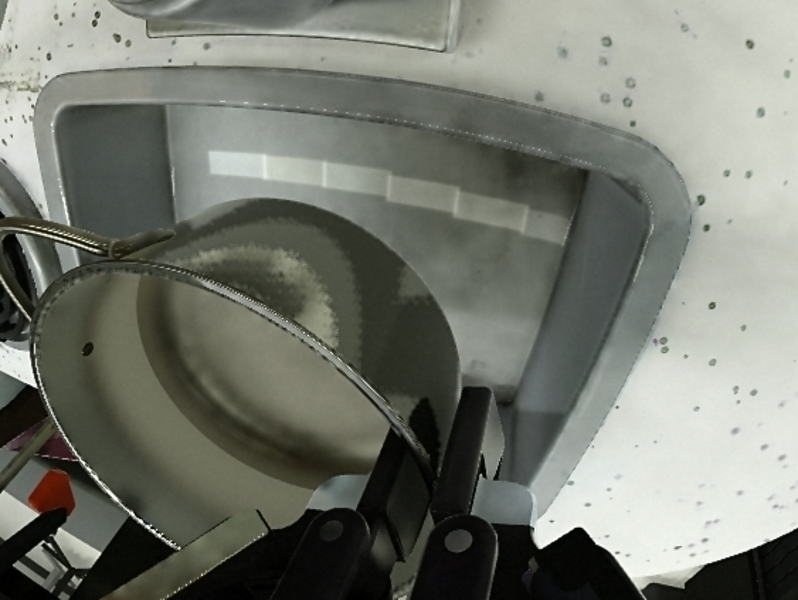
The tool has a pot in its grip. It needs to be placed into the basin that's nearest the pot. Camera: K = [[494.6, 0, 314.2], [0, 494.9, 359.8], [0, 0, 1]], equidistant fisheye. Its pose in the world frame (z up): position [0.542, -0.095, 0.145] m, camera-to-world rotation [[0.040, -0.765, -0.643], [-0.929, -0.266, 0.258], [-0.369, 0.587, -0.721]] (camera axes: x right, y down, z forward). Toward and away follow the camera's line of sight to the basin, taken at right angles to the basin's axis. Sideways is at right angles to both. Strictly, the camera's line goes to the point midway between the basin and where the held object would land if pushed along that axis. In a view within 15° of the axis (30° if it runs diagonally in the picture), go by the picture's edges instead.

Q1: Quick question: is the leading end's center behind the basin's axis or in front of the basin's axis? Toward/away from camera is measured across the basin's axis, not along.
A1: in front
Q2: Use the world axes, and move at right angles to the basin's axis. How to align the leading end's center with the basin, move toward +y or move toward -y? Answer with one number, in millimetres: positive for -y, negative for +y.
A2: -12
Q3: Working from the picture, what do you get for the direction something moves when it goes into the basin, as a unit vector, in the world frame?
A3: [0.00, 0.00, -1.00]
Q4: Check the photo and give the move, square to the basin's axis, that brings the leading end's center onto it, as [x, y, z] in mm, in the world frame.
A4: [-2.7, 11.6, 0.0]
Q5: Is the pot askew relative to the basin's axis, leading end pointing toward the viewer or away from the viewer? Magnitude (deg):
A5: toward, 1°
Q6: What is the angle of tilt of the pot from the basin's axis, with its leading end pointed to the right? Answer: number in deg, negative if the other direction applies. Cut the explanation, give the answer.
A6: 1
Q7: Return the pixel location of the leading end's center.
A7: (297, 348)
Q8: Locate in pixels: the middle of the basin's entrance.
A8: (288, 318)
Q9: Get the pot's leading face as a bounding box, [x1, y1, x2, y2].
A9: [175, 209, 444, 452]
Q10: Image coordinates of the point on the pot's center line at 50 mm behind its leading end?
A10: (225, 450)
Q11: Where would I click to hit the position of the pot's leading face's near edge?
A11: (377, 245)
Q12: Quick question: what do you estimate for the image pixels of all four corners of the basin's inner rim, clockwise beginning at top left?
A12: (48, 104), (664, 193), (510, 520), (110, 386)
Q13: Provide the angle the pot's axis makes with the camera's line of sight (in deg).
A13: 45°
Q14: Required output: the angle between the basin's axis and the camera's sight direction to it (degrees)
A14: 42°
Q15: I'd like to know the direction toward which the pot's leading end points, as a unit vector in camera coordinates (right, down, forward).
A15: [0.38, -0.59, 0.71]
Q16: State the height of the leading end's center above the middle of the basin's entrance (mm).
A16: 18 mm
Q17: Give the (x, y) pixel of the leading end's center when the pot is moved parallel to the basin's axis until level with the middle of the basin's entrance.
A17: (316, 320)
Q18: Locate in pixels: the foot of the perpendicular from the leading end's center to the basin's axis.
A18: (267, 346)
